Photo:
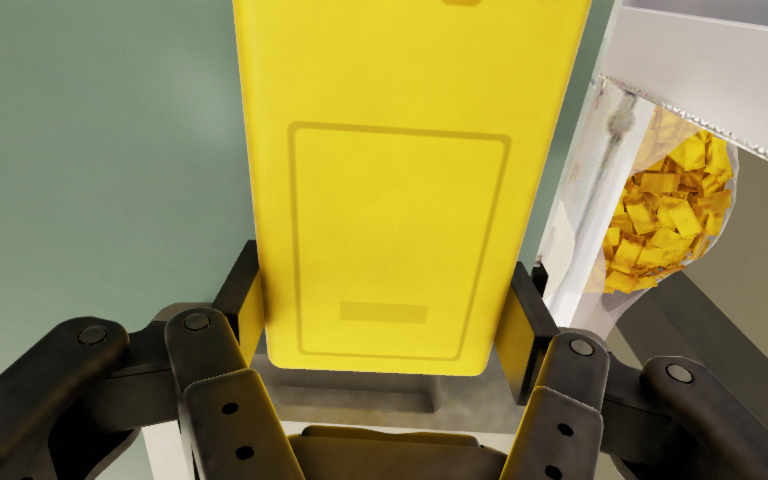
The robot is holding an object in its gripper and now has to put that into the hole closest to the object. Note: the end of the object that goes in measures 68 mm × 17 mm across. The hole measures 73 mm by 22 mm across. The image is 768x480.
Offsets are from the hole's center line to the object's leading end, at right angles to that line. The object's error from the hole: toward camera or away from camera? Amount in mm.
Toward camera, 2.1 mm.

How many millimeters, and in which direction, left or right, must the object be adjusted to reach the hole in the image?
13.7 mm, left

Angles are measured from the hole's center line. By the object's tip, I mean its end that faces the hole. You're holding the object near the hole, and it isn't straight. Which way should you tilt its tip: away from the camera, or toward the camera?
toward
